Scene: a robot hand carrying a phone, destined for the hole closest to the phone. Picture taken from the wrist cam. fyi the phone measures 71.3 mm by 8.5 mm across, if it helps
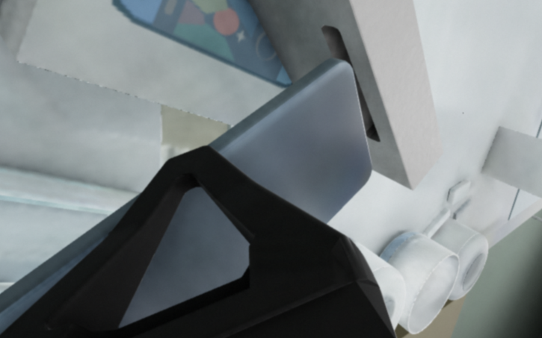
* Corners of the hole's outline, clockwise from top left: (319, 24), (338, 27), (381, 143), (365, 136)
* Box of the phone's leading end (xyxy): [341, 60, 373, 168]
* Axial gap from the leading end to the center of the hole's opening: 12.6 mm
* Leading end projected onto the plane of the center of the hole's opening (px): (375, 102)
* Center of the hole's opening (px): (353, 90)
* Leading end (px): (358, 119)
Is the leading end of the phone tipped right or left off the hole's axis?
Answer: Right
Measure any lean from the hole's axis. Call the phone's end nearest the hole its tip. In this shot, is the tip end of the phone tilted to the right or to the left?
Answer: It's tilted to the right.
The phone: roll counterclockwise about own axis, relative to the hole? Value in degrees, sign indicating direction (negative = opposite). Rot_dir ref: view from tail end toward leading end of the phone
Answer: -0.8
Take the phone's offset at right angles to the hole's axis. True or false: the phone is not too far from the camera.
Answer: True
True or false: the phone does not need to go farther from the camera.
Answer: False
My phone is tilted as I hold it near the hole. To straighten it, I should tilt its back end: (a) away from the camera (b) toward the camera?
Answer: a
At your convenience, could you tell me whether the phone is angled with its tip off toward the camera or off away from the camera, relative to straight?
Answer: Away
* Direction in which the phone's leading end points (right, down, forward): [0.68, -0.58, 0.45]
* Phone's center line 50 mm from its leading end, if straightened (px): (284, 198)
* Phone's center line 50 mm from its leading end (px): (280, 188)
